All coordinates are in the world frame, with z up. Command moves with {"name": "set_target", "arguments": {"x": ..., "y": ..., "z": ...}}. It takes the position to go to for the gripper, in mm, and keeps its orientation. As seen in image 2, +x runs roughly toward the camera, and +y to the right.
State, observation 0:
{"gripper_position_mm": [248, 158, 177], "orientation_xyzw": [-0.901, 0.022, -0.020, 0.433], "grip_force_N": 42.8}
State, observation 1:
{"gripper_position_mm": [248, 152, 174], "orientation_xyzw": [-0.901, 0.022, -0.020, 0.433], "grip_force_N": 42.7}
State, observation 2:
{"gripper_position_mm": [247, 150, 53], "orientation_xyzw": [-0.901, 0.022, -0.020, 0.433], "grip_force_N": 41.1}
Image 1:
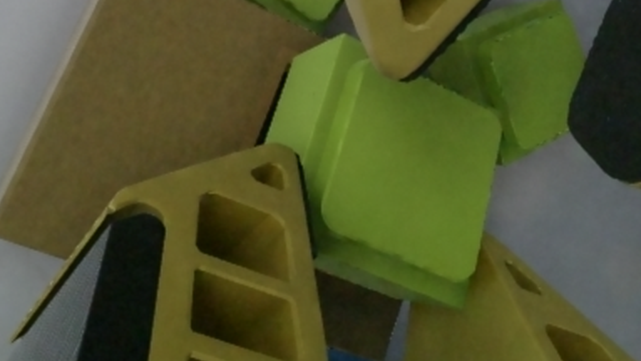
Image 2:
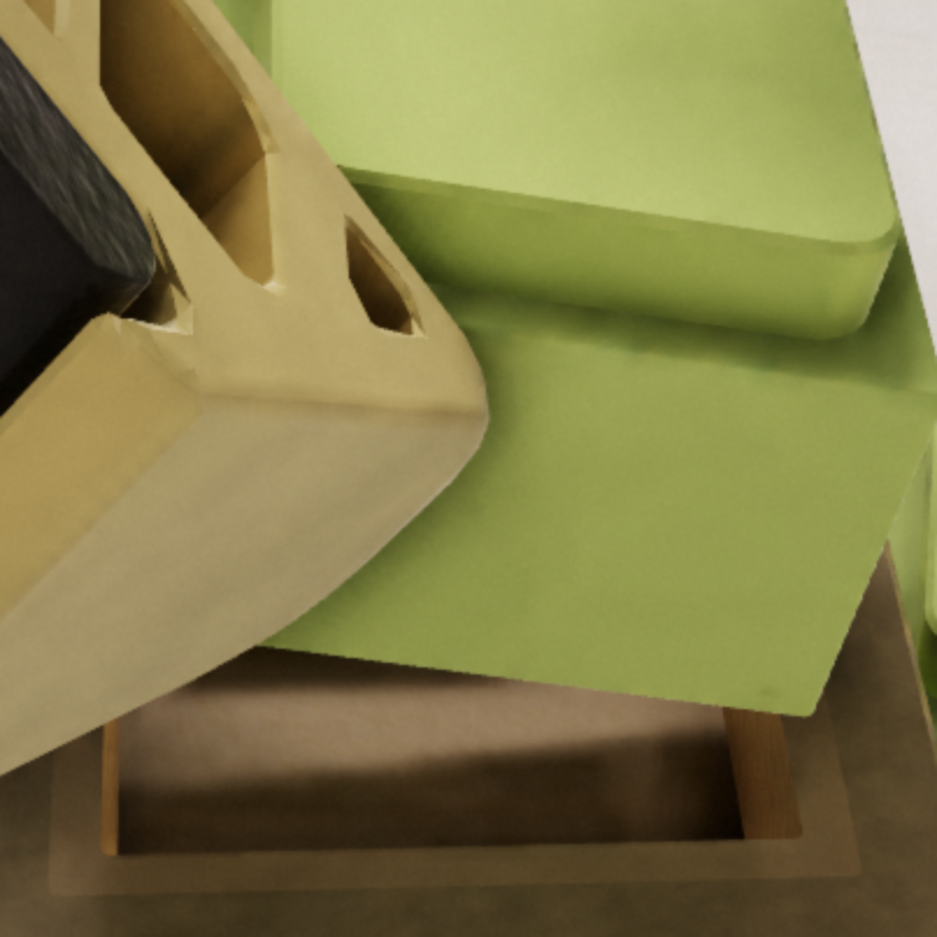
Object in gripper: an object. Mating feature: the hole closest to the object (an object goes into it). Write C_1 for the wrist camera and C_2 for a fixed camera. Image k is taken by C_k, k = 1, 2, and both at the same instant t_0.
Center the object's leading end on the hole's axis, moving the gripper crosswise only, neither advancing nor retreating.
{"name": "set_target", "arguments": {"x": 249, "y": 149, "z": 53}}
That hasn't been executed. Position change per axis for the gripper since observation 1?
[-1, -2, -121]
